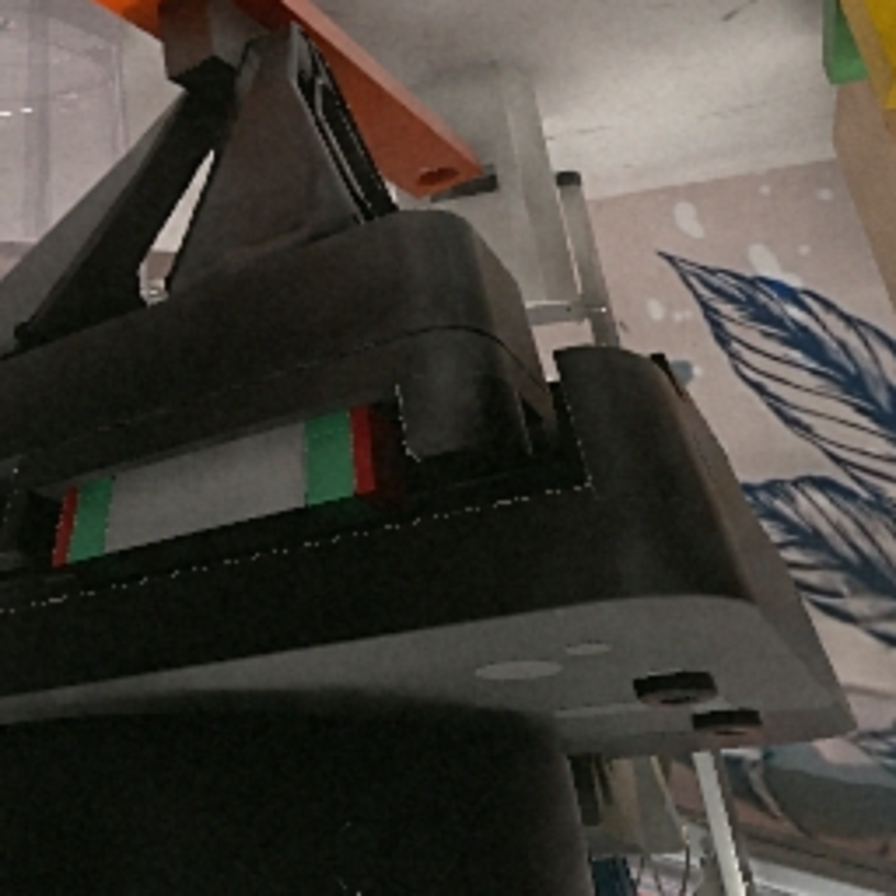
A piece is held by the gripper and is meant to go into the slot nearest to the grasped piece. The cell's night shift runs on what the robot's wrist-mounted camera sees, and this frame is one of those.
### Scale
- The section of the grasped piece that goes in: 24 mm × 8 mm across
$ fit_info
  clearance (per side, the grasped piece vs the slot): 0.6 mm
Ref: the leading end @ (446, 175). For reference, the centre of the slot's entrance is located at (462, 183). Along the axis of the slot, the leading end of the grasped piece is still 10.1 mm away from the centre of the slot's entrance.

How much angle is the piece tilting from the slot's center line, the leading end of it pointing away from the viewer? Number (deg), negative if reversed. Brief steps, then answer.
Leading end at (446, 175)
50 mm back along its center line: (387, 131)
If it were straight, that would be at (363, 155)
The difference has a component of 15.7 px toward the viewer
At about 3.02 px/mm, that's 15.7 / 3.02 = 5.2 mm
Its rear end leans asin(5.2 / 50) = 6° that way, so its leading end points away from the viewer
=> 6
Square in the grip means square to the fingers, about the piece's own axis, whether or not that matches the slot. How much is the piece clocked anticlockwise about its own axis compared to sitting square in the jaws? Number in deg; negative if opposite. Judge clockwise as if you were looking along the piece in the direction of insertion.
1
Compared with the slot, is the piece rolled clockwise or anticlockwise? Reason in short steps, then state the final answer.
Across its leading end, its midline runs from (413, 188) to (480, 162)
Matched to the slot, that would run from (412, 181) to (482, 169)
So it's rolled about 12° anticlockwise
=> Anticlockwise
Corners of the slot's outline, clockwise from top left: (427, 177), (494, 162), (499, 190), (431, 203)
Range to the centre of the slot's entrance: 26.2 cm
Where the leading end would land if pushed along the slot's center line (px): (460, 179)
